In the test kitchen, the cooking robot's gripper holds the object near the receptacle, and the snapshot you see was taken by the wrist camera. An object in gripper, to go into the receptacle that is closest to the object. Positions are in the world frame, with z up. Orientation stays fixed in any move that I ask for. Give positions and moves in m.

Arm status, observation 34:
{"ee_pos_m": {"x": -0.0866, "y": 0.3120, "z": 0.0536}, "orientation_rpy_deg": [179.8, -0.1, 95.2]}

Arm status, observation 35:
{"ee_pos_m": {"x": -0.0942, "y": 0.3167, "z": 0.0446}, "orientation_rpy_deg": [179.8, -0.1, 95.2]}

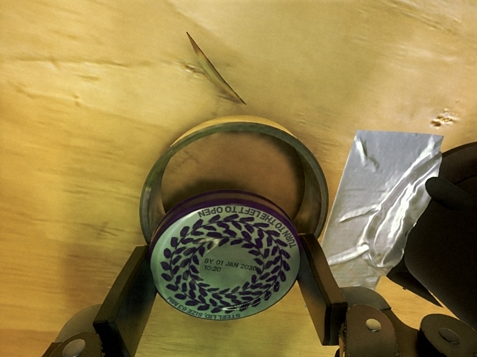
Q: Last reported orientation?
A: [179.8, -0.1, 95.2]
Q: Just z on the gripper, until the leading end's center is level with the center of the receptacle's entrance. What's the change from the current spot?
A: {"x": 0.0000, "y": 0.0000, "z": -0.0034}
